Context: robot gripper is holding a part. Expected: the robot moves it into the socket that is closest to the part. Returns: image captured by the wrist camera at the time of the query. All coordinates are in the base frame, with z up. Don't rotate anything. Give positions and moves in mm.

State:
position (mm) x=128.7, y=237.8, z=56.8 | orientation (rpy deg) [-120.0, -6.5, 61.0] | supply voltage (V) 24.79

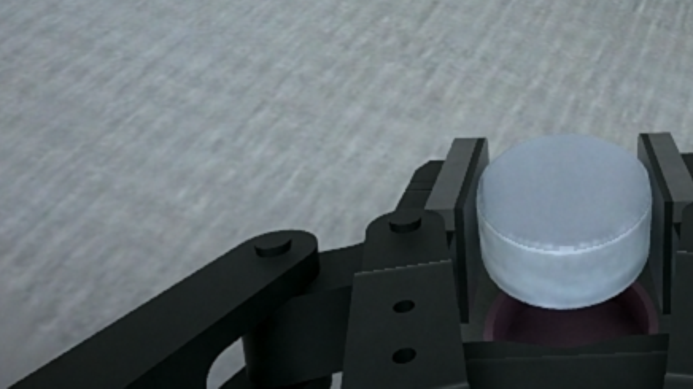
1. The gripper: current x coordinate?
128.7 mm
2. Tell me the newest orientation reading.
[-120.0, -6.5, 61.0]
